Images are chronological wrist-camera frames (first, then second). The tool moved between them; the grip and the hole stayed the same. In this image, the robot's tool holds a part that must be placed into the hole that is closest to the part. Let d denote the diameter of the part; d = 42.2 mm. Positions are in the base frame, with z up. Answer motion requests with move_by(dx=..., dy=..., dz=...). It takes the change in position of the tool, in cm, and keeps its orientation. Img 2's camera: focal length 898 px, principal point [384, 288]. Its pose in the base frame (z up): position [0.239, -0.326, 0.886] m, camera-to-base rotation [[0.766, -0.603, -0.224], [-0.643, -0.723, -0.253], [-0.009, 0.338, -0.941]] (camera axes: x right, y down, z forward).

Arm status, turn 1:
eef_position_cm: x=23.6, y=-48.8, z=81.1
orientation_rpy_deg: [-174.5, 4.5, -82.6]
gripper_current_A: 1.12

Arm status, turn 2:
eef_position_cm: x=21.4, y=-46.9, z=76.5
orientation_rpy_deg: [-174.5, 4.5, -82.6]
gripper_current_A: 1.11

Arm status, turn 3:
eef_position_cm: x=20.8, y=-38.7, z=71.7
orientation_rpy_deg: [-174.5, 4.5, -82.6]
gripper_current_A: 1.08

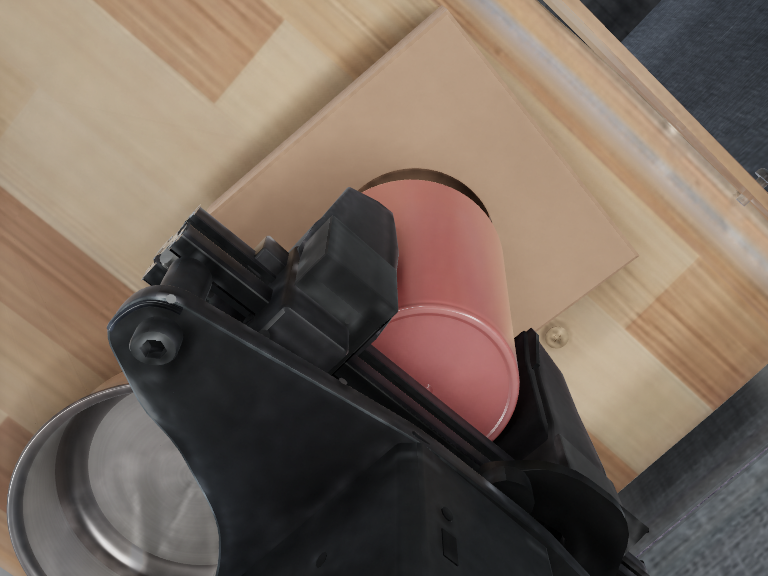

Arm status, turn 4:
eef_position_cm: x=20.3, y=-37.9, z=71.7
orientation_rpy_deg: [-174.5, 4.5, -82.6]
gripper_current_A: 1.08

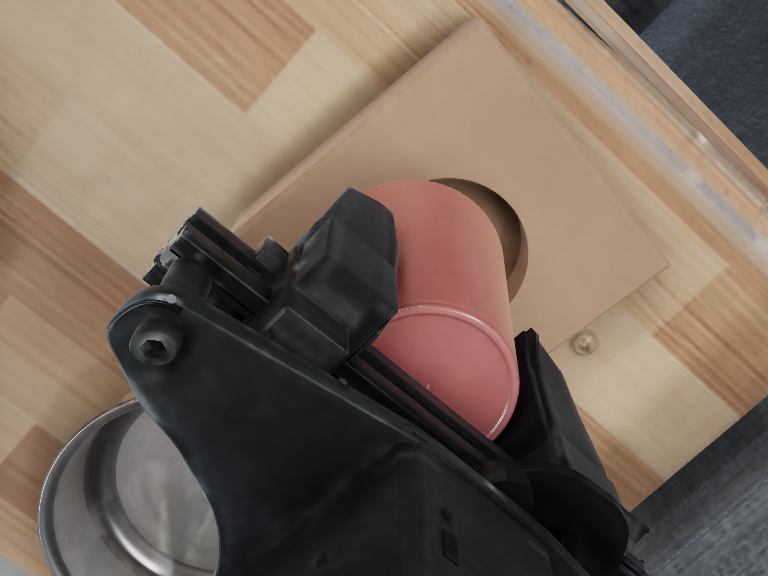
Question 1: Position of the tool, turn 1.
x=23.6, y=-48.8, z=81.1
